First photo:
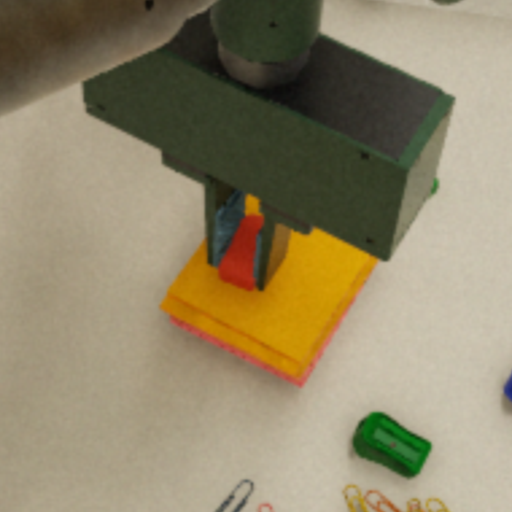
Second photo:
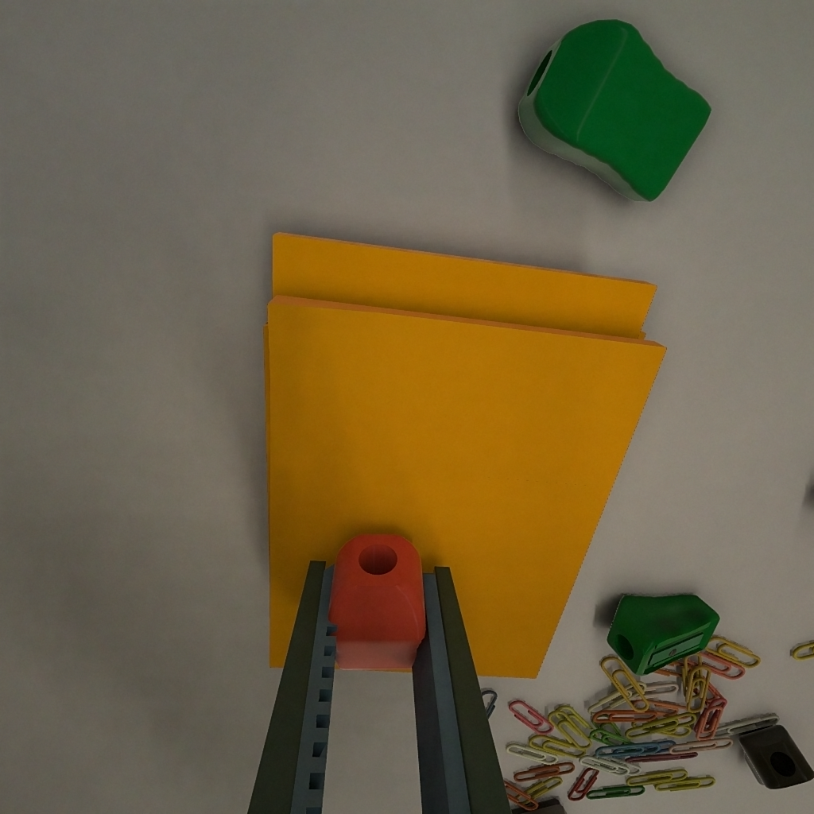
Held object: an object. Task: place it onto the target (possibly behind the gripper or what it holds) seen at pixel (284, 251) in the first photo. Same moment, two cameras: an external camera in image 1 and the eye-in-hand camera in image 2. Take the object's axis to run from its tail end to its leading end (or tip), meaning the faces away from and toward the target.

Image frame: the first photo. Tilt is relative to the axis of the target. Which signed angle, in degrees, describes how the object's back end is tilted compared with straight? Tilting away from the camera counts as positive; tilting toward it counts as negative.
-4°

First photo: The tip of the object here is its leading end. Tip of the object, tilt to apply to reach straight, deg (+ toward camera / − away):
4°

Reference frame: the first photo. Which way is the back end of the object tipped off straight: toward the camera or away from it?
The back end is tipped toward the camera.

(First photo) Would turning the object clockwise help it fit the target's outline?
Yes.

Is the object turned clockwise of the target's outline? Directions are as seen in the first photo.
No.

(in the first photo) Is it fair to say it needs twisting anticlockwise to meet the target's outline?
No

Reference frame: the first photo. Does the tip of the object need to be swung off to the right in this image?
No.

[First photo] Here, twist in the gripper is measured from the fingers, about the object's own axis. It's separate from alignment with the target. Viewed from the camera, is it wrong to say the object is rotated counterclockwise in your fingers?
No

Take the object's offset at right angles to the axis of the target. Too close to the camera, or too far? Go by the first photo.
Too close.

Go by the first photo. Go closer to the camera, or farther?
Farther.

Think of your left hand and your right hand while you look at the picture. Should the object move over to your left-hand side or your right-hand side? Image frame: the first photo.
It should move over to the right-hand side.

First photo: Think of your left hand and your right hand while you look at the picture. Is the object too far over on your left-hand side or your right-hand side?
It's too far over on the left-hand side.
